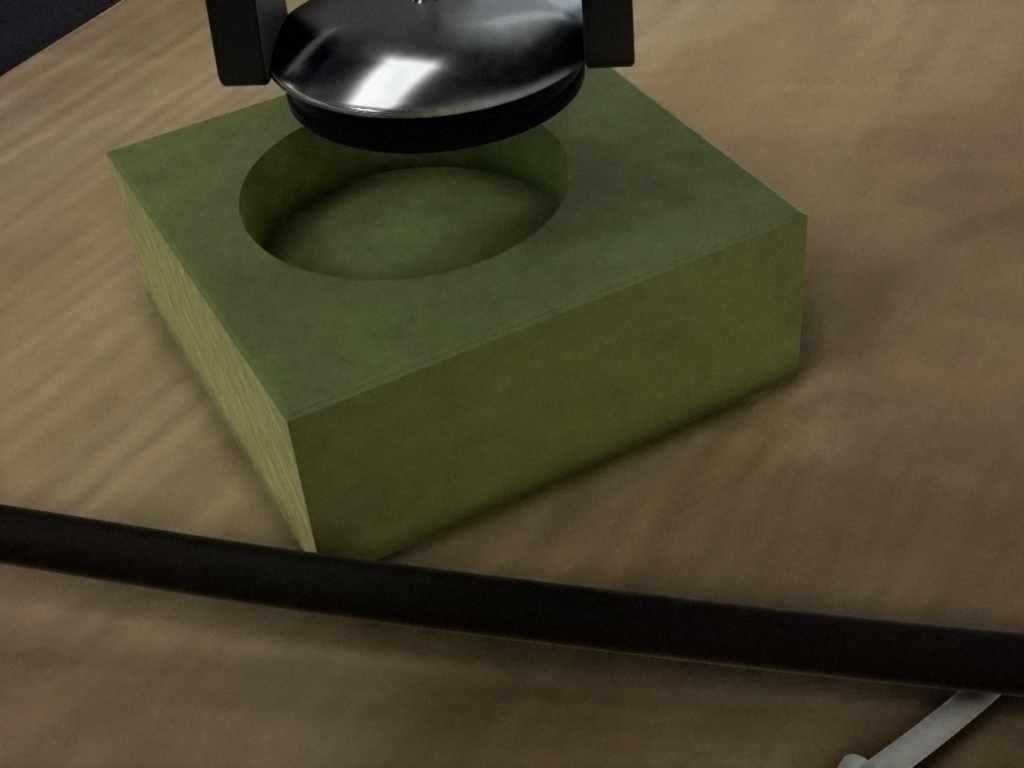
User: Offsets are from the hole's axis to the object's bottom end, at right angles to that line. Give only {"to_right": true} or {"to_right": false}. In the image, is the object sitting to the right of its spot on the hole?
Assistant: {"to_right": true}
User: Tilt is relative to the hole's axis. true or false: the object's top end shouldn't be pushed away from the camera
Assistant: true
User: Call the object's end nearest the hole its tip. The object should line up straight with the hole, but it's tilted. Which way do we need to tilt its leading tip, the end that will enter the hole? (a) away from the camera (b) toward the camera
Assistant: a
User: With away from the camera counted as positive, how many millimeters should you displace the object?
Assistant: 5.2 mm
